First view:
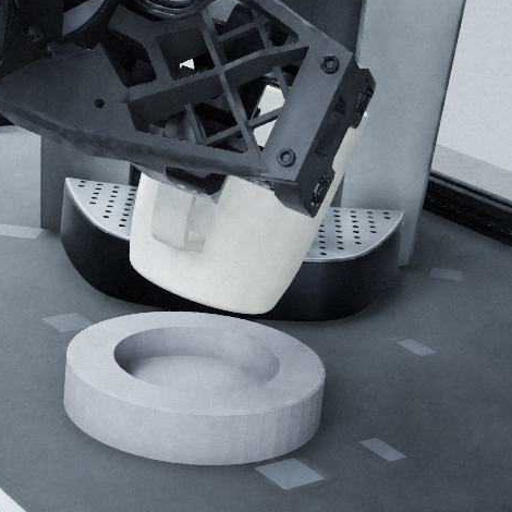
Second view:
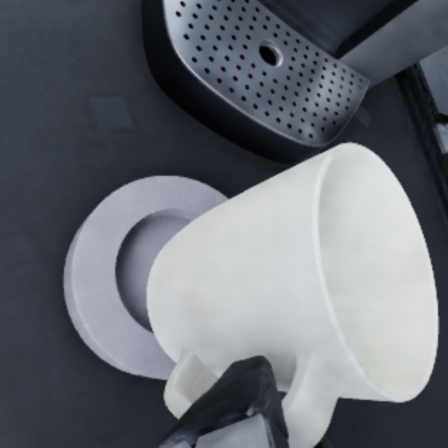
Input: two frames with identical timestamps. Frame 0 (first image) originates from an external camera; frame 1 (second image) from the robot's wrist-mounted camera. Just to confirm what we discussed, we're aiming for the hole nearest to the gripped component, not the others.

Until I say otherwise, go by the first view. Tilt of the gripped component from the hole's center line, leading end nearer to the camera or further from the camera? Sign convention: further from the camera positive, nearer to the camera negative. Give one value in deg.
-7
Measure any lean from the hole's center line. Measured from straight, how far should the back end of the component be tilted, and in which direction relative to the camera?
7°, toward the camera
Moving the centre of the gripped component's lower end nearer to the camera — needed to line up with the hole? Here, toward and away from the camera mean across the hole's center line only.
No
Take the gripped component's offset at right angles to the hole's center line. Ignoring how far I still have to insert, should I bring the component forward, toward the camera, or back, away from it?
I should bring it back.
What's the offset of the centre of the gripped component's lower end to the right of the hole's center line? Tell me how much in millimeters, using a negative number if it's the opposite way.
-1.4
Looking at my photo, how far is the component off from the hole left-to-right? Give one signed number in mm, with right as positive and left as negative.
-1.4 mm
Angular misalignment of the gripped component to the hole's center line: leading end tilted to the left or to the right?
Left
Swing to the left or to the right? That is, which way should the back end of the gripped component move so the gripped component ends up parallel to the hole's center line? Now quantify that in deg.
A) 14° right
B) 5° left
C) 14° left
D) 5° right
C
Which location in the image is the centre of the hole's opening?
(197, 358)
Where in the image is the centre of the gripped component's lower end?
(200, 286)
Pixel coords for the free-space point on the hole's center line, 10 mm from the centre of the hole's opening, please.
(199, 336)
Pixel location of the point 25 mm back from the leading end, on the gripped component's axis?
(220, 228)
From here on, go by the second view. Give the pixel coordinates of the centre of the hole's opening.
(182, 271)
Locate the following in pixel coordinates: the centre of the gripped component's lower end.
(203, 299)
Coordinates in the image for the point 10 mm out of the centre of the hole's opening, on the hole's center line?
(190, 268)
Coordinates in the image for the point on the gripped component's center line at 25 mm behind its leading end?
(244, 291)
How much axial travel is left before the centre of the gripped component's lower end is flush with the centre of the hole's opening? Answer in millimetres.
39.4 mm
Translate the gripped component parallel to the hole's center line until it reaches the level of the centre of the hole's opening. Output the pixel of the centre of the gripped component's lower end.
(169, 306)
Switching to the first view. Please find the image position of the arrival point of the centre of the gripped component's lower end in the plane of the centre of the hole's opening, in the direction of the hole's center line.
(191, 376)
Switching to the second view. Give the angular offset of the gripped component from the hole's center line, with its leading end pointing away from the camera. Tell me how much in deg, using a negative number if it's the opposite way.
-15
